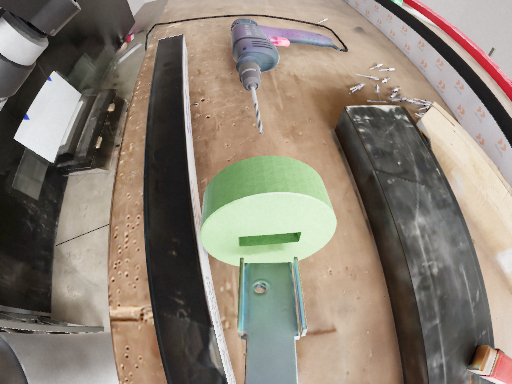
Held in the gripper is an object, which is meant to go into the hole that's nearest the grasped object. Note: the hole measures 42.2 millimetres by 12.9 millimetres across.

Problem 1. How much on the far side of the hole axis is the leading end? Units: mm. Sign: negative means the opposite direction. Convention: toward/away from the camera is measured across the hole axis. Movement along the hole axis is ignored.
+11.6
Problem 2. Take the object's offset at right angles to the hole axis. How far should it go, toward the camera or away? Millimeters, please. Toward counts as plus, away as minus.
+11.6 mm
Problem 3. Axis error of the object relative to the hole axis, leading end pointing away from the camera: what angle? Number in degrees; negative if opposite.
+14
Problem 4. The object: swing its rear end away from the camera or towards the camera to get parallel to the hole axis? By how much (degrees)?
14 degrees away
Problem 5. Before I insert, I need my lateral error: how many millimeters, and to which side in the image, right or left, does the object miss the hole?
2.6 mm, left
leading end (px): (268, 260)
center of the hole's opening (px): (269, 239)
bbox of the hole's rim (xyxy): [237, 231, 301, 246]
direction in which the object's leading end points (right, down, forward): [0.01, -0.55, 0.83]
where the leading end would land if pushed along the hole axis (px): (266, 248)
